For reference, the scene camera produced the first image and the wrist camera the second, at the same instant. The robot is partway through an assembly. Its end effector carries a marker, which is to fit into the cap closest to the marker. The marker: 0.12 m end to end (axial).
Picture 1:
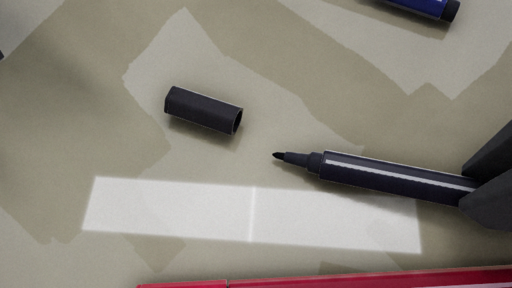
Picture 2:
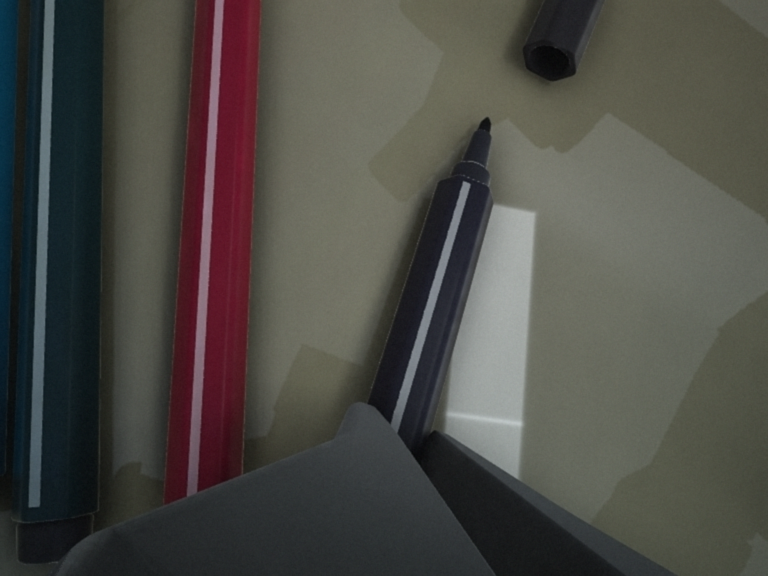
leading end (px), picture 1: [272, 154]
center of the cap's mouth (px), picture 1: [237, 121]
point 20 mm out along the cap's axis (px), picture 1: [290, 139]
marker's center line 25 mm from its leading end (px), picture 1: [343, 168]
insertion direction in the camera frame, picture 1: [-0.93, -0.32, 0.18]
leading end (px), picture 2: [487, 117]
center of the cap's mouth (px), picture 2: [548, 61]
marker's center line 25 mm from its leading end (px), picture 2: [455, 226]
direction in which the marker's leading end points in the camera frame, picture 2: [0.29, -0.88, 0.38]
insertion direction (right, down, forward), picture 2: [0.40, -0.87, 0.29]
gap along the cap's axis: 15.5 mm
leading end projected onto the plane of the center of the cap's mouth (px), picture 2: [515, 56]
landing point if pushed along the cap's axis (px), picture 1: [230, 140]
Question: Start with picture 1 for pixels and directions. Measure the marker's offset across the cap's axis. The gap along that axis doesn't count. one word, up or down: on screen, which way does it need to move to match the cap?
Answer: up
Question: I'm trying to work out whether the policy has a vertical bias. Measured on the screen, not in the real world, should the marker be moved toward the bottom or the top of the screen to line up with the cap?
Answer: Top
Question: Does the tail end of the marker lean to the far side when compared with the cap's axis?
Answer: no
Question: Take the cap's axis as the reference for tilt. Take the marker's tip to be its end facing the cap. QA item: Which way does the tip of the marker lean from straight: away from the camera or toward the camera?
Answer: The tip leans 3° away from the camera.
